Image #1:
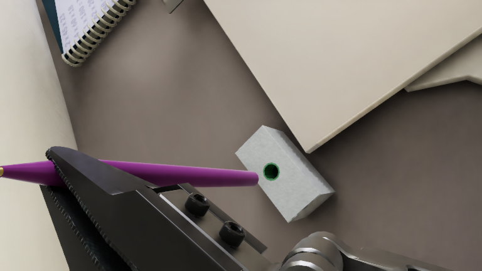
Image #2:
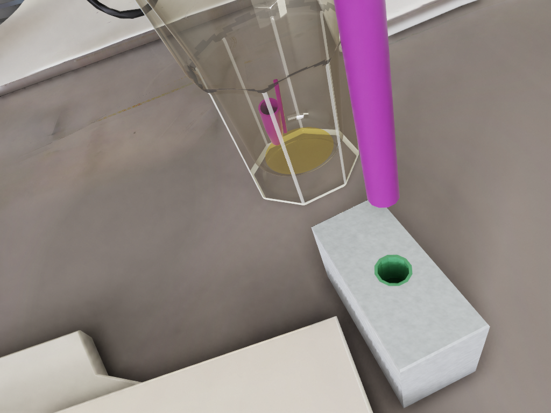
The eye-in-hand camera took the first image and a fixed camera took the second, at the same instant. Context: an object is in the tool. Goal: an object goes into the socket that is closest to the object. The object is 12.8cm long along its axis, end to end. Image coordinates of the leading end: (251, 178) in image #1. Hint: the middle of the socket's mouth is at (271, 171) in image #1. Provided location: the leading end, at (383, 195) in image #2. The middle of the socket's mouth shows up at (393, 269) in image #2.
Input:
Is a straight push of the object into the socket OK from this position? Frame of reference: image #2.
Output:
Not yet. Shift the object 0.7 mm to the right and 4.6 mm nearer to the camera. Then guide it straight in.
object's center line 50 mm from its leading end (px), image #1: (198, 177)
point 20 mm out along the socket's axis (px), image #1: (257, 171)
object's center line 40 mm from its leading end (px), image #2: (366, 59)
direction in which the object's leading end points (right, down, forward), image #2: [0.29, 0.63, 0.72]
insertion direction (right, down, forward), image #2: [0.27, 0.65, 0.71]
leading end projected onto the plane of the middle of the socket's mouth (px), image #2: (389, 257)
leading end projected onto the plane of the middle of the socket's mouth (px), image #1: (273, 178)

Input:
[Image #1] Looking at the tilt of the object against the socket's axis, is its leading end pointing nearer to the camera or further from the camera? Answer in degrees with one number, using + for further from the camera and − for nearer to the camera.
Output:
0

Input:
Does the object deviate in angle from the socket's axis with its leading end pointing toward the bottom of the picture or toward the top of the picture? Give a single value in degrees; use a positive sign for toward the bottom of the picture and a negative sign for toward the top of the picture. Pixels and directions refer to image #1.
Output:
1

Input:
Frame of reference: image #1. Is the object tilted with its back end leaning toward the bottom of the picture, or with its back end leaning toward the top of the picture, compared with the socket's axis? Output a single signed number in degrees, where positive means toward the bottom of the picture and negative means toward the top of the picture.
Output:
-1
